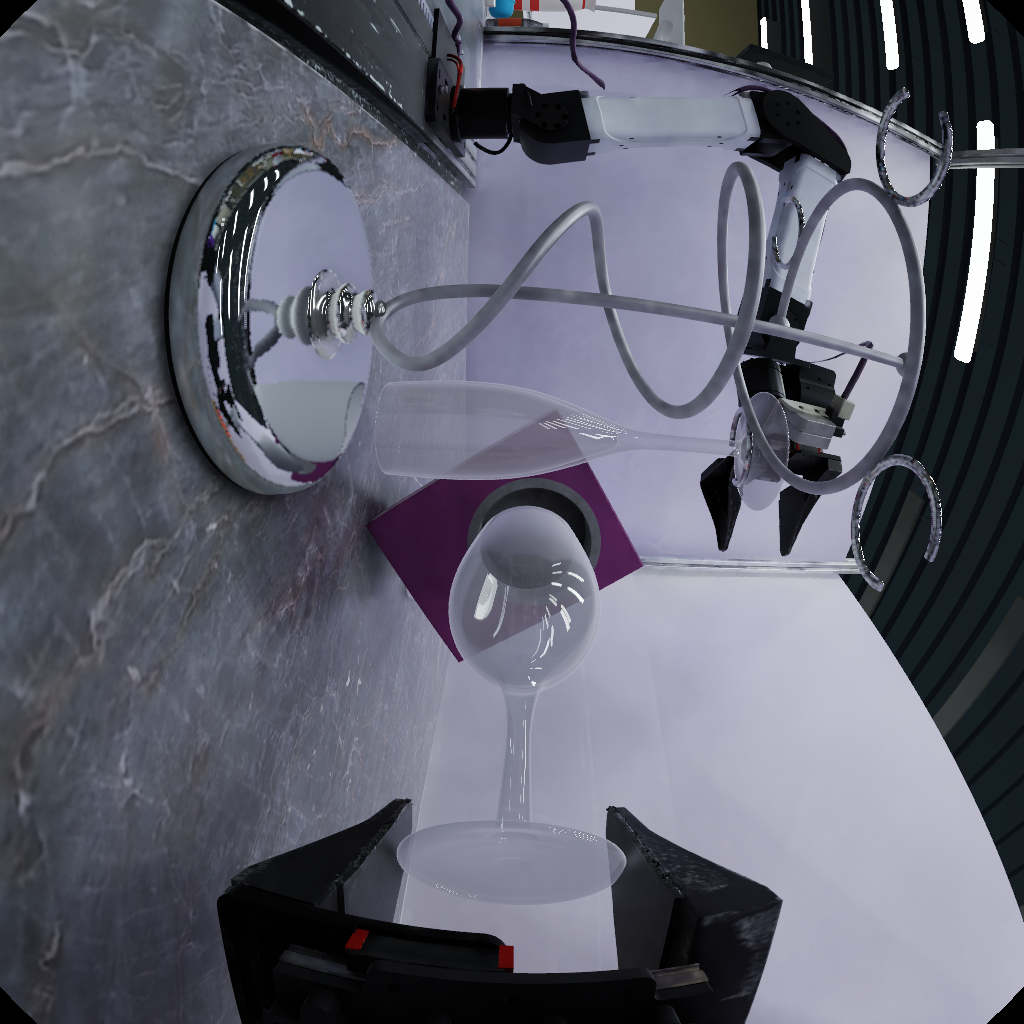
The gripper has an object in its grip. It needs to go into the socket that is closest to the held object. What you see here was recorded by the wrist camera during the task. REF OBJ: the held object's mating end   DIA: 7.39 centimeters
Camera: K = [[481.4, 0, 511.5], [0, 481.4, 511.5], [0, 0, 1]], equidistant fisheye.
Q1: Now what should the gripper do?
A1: Swing the object's tail end 14° nearer to the camera, pivoting on its leading end. Shift the object 5 mm to the right and 4 mm further from the camera. Then guide it straight in.
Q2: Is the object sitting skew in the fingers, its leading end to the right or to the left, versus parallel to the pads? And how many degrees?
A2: right, 1°
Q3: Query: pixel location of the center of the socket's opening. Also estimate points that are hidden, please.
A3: [534, 544]
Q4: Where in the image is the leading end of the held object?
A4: [527, 550]
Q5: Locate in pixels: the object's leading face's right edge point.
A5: [577, 550]
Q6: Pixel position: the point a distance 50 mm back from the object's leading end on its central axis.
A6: [525, 599]
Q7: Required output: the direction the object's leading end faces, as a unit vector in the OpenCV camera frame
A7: [0.05, -0.45, 0.89]
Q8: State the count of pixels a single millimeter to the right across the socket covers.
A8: 1.5
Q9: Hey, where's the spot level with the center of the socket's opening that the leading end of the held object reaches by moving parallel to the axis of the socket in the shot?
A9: [527, 538]
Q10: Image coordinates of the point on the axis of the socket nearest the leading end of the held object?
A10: [534, 556]
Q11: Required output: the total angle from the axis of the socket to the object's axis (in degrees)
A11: 14°
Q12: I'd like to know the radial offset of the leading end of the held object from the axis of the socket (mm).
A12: 6 mm
